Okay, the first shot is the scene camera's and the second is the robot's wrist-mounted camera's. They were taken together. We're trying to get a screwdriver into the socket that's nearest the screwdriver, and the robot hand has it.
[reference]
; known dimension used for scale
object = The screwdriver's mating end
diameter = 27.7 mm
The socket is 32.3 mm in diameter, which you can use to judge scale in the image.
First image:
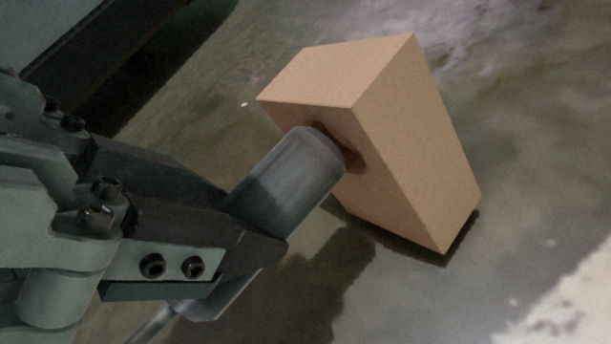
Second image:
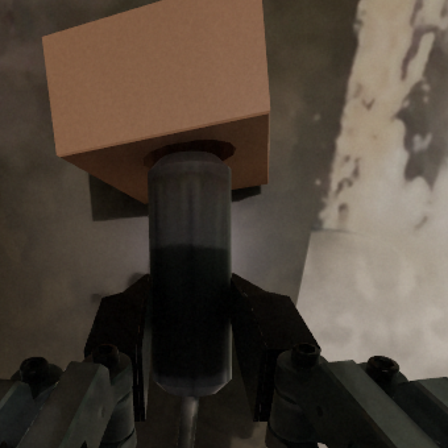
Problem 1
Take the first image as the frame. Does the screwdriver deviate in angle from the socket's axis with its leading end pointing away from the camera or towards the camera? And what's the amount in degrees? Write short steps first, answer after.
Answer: If it were straight, the screwdriver would be seen about 70° from end-on
It's seen about 74° from end-on
Its back end leans 74 - 70 = 4° away from the camera, so its leading end points towards the camera
Final answer: 4° towards

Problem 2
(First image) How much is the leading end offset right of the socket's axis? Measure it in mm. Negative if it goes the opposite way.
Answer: -3.3

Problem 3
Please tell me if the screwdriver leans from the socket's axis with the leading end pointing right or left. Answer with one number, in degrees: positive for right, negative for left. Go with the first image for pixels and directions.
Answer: 4

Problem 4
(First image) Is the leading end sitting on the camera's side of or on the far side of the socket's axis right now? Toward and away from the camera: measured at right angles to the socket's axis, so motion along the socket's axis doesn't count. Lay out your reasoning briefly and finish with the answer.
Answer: The first image: leading end at [325, 144], socket at [333, 148]
The second image: leading end at [189, 159], socket at [188, 157]
Let g be the gap along the axis, d the offset away from the first image's camera, and s the offset to the right in the first image
s ≈ -3.3 mm
In the first image it looks 0.8 mm out along the axis: 0.94 g + 0.35 d = 0.8
In the second image it looks 0.2 mm across the axis (right is positive): -0.71 d + 0.7 s = 0.2
Solving: g = 2.2 mm, d = -3.5 mm
Final answer: Camera's side
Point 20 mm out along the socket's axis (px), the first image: [302, 186]
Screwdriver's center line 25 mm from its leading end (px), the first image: [281, 191]
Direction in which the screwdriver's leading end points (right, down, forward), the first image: [0.68, -0.71, 0.17]
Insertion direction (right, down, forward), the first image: [0.62, -0.74, 0.25]
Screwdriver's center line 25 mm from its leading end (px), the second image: [188, 236]
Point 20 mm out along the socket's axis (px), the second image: [194, 216]
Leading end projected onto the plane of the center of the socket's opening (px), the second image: [188, 152]
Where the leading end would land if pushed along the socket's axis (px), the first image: [329, 140]
